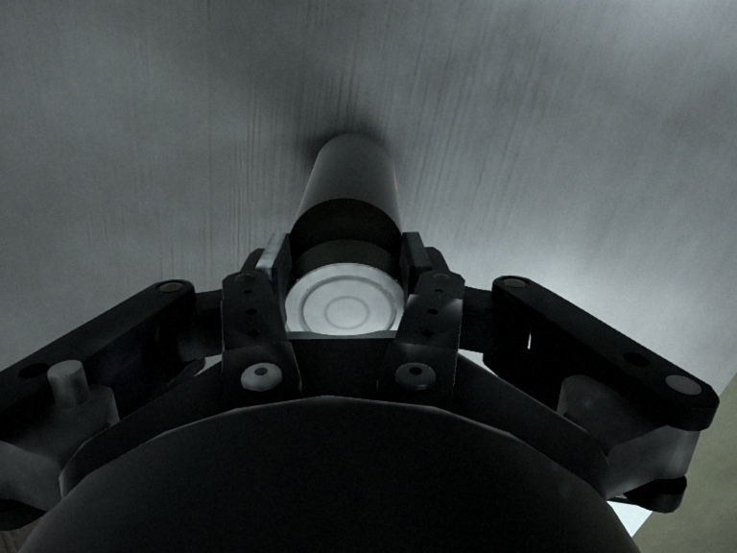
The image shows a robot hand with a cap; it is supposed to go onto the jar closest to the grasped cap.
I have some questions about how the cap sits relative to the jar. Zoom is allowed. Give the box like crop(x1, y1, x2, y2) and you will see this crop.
crop(210, 100, 500, 390)
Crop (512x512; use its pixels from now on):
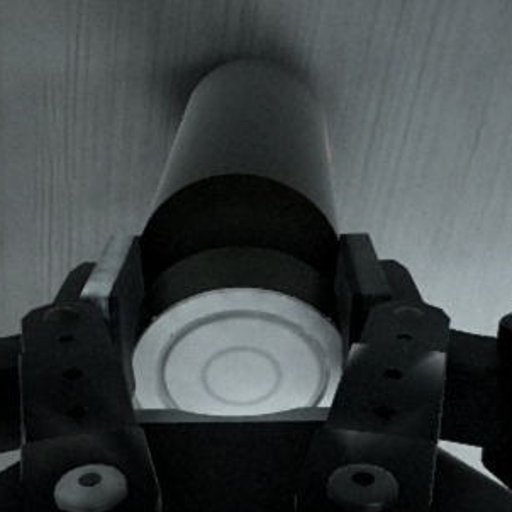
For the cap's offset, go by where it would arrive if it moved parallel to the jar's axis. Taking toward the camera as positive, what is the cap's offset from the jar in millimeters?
-10.2 mm
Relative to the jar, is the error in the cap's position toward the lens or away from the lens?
Away from the lens
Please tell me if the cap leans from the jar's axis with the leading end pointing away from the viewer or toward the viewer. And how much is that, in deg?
Toward, 8.8°
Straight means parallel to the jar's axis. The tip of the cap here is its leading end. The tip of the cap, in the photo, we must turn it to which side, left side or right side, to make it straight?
right
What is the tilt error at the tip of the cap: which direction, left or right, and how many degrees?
Left, 4.4°
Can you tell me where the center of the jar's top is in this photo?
(240, 272)
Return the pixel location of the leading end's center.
(241, 331)
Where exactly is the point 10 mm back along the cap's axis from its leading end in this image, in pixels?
(241, 367)
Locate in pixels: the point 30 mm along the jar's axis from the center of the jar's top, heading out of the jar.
(229, 357)
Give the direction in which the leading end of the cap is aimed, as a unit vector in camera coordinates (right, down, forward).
[-0.04, -0.64, 0.77]
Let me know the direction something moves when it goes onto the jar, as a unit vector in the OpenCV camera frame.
[0.02, -0.50, 0.86]
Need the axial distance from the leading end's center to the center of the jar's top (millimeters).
5.4 mm
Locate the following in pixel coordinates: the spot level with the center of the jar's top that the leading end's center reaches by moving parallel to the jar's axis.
(242, 317)
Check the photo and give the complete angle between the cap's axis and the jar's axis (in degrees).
9.8°
